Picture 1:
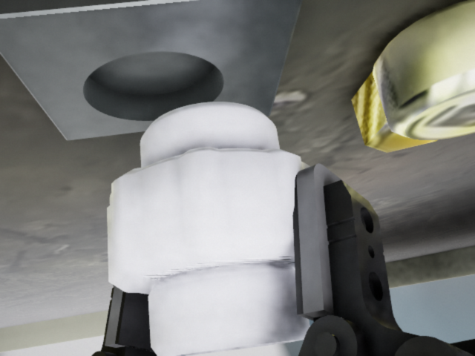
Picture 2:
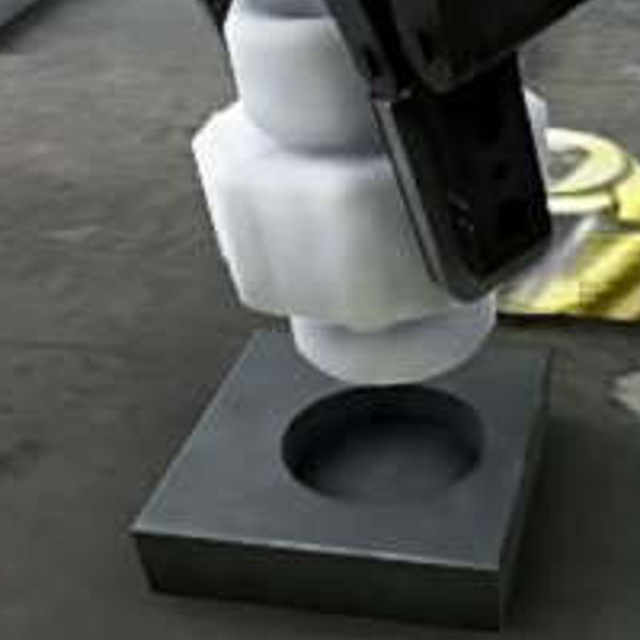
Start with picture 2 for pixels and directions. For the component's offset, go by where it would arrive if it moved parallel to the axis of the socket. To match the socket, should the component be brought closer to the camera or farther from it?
Closer

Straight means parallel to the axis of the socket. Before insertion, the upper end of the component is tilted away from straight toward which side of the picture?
Left

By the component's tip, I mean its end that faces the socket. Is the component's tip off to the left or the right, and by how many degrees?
The right, 4°

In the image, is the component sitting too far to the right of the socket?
Yes

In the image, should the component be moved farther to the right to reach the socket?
No
